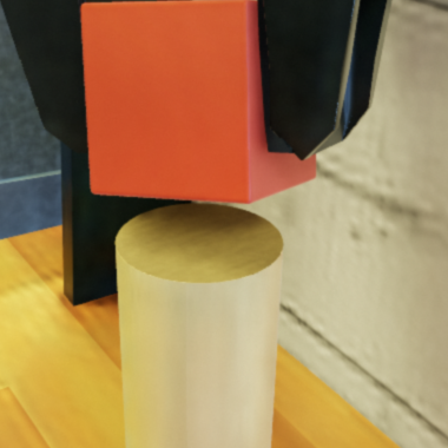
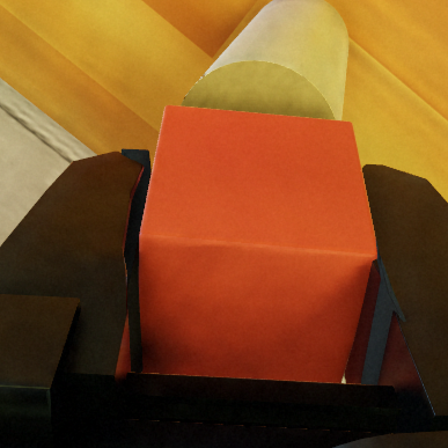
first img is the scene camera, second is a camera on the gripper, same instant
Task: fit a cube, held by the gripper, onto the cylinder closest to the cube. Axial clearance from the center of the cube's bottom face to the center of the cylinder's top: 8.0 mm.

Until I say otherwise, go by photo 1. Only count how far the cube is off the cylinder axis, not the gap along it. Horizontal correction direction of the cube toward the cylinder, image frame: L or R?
L
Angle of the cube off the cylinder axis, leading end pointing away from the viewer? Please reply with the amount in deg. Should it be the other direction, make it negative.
-16
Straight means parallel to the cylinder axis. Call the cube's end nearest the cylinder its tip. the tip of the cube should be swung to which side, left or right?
left
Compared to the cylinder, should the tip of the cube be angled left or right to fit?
Left.
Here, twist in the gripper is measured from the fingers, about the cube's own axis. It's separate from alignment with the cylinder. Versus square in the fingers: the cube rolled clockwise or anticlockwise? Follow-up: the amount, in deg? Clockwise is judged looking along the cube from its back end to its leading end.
3° clockwise
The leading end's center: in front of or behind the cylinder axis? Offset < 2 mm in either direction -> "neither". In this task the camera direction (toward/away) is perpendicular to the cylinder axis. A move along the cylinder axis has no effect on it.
Behind
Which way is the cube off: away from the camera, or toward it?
away
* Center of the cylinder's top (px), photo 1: (200, 239)
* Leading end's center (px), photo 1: (210, 186)
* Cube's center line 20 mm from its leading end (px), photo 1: (206, 69)
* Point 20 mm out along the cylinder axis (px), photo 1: (201, 132)
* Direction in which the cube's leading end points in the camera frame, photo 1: [0.00, 0.97, 0.23]
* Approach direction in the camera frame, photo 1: [-0.08, 0.87, 0.49]
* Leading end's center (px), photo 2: (249, 187)
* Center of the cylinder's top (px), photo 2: (254, 142)
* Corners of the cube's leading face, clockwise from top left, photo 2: (164, 102), (353, 119), (320, 259), (159, 245)
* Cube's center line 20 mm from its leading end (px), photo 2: (248, 270)
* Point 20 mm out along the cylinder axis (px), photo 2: (235, 186)
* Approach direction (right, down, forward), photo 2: [0.19, -0.38, 0.91]
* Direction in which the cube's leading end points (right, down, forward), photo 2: [0.05, -0.60, 0.80]
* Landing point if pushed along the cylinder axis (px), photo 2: (255, 169)
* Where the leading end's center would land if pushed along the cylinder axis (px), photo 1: (209, 227)
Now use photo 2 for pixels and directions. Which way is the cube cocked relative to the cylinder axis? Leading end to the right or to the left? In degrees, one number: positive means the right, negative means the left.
-13
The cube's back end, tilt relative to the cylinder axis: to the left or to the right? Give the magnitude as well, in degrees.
13° right
